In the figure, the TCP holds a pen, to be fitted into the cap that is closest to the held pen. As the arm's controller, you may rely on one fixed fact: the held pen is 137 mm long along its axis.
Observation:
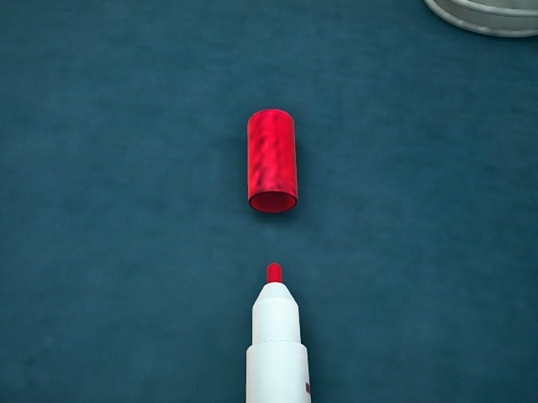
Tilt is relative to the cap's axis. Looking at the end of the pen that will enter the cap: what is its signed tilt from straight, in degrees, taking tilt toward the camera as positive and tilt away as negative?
-13.2°
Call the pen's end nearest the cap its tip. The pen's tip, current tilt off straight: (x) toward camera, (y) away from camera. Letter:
y
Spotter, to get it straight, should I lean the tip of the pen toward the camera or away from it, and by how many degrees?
Toward the camera, 13.2°
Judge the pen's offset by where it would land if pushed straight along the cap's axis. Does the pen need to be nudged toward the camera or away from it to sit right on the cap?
Away from it
